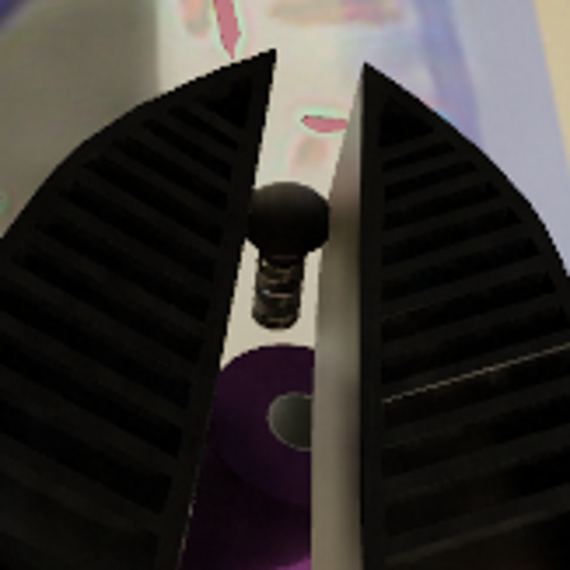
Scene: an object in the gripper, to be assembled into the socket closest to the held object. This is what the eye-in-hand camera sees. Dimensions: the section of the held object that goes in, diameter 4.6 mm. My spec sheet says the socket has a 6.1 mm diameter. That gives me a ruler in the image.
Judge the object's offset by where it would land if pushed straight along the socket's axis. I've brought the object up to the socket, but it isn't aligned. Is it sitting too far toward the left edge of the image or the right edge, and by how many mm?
The left edge, 6 mm
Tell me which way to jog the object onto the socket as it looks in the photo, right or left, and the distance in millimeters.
Right, 6 millimeters
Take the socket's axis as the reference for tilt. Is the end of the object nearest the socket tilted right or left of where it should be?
right
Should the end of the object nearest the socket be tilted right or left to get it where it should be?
left
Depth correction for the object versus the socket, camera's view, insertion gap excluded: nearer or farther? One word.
nearer
